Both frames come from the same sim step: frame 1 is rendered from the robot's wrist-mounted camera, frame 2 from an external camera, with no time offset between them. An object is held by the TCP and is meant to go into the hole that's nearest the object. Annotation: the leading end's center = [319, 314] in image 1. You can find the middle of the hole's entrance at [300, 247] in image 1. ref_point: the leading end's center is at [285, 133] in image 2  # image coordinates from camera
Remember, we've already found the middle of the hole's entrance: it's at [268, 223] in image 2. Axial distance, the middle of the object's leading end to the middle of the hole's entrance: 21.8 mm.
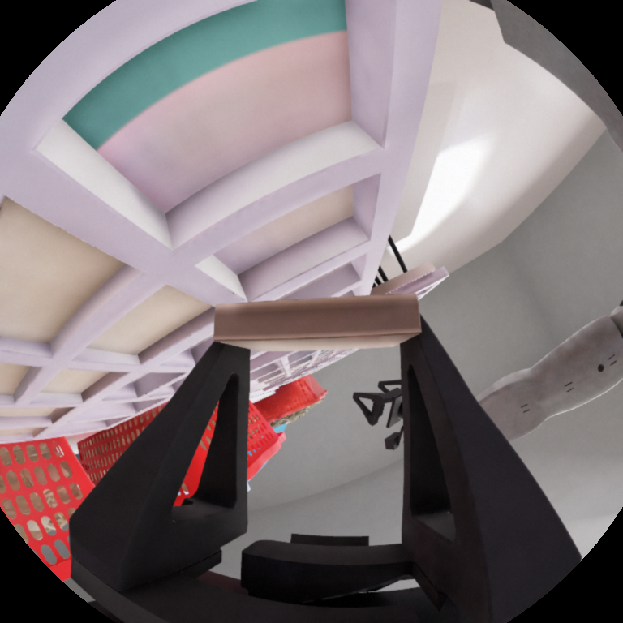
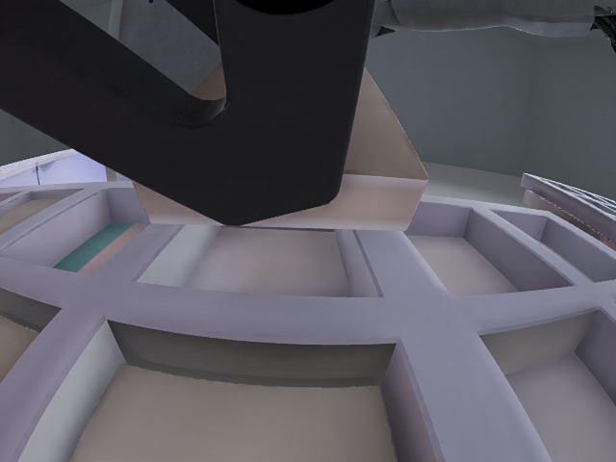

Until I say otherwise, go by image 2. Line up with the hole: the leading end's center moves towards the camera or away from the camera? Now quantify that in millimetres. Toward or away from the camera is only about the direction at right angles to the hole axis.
5 mm away
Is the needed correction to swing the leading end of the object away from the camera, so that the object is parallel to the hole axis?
No
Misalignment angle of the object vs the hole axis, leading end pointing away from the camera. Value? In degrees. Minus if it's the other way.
+25
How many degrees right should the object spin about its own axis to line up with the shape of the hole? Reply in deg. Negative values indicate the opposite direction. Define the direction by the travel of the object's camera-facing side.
0
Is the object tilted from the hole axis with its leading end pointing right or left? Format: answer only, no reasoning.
Right
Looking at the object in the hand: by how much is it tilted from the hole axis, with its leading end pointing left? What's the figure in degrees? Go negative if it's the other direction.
-3
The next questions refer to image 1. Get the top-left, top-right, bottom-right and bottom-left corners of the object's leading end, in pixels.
[214, 303], [417, 292], [392, 321], [260, 326]
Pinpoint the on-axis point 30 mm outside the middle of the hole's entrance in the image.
[344, 328]
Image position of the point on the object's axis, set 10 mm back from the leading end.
[320, 345]
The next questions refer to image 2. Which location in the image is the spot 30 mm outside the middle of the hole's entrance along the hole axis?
[271, 94]
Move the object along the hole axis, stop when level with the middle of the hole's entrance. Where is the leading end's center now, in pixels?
[282, 231]
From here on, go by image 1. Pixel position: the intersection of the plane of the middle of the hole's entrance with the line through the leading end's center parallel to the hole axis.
[290, 258]
